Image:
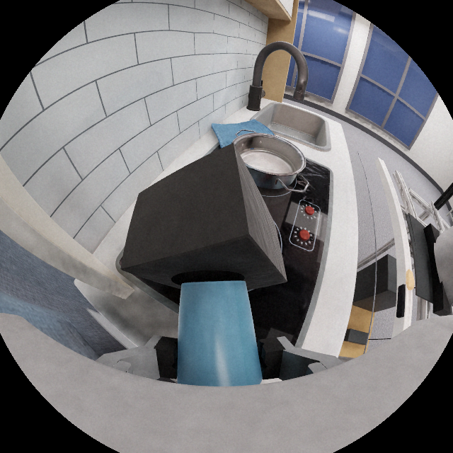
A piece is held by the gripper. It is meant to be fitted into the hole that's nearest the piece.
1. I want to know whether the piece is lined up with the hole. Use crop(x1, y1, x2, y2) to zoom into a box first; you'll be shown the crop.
crop(110, 200, 320, 410)
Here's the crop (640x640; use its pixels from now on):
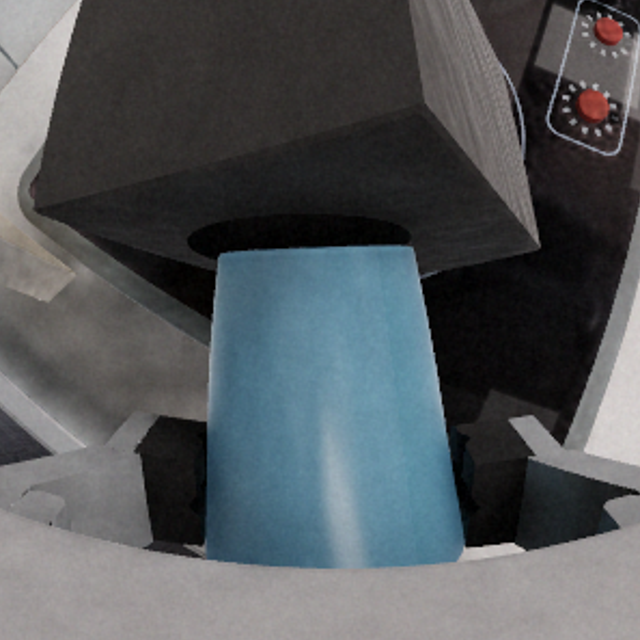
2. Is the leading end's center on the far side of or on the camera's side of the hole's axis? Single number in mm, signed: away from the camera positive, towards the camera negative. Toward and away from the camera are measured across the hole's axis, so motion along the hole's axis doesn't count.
-9
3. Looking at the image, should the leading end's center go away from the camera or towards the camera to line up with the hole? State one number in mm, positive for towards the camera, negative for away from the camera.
-9
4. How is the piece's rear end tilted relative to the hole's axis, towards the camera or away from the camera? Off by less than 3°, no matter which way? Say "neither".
away
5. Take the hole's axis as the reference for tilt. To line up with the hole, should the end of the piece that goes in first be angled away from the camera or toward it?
away
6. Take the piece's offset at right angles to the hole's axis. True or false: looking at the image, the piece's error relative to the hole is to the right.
True
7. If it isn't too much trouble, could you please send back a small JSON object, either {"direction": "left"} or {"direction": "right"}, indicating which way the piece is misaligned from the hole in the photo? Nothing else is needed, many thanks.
{"direction": "right"}
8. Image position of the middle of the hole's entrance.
x=299, y=247
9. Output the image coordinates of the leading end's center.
x=316, y=253
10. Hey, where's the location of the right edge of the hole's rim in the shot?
x=409, y=242
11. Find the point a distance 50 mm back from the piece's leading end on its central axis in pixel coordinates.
x=334, y=534
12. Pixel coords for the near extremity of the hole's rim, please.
x=296, y=213
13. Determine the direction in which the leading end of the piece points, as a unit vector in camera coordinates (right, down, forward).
[-0.06, -0.93, 0.37]
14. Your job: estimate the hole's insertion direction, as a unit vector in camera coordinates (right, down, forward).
[-0.07, -0.85, 0.53]
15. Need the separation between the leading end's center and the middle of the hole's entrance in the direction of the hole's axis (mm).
3 mm
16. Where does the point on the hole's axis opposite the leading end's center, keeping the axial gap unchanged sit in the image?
x=299, y=265
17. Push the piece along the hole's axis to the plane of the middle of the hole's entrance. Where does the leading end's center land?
x=315, y=233
